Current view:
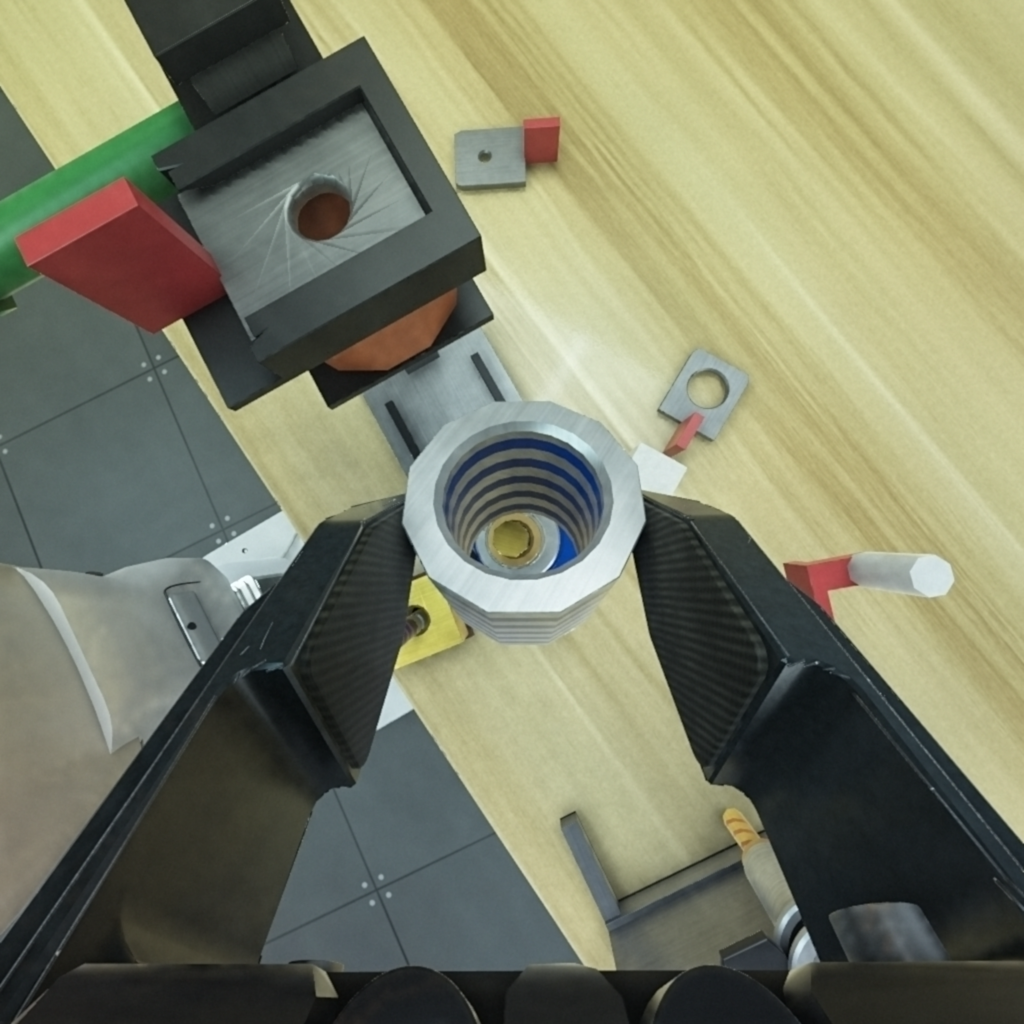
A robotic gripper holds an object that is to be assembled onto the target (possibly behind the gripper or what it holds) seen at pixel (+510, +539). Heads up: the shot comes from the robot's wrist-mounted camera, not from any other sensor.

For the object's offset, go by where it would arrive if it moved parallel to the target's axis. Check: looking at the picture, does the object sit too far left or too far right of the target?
Too far right

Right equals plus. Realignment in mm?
-4.2 mm

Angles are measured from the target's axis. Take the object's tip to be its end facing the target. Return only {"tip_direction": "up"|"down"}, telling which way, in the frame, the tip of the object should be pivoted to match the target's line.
{"tip_direction": "up"}

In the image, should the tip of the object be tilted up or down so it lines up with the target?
up

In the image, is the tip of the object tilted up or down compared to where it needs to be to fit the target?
down

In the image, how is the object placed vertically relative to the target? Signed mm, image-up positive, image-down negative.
-7.1 mm

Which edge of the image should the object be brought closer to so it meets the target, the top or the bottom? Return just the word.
top
